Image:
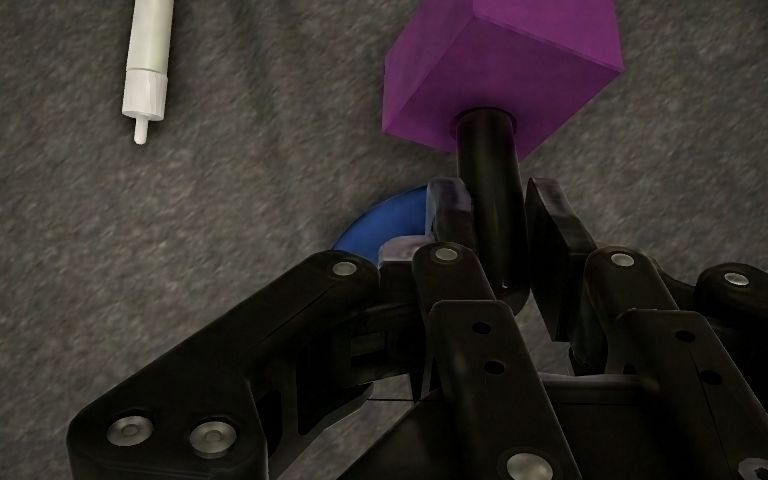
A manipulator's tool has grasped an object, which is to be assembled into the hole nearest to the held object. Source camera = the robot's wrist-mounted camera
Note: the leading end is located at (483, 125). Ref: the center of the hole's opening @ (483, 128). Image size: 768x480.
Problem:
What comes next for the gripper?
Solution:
Tilt the object's tail end 3 degrees to the left and 2 degrees nearer to the camera, pivoting on its leading end. Move the object 4.2 mm further from the camera. Then push it straight in.
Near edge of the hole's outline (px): (482, 106)
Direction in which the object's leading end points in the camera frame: [-0.02, -0.90, 0.44]
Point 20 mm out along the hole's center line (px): (485, 192)
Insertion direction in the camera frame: [0.04, -0.88, 0.47]
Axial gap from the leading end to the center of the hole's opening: 2.3 mm
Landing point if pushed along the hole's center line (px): (483, 118)
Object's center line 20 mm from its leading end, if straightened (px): (485, 190)
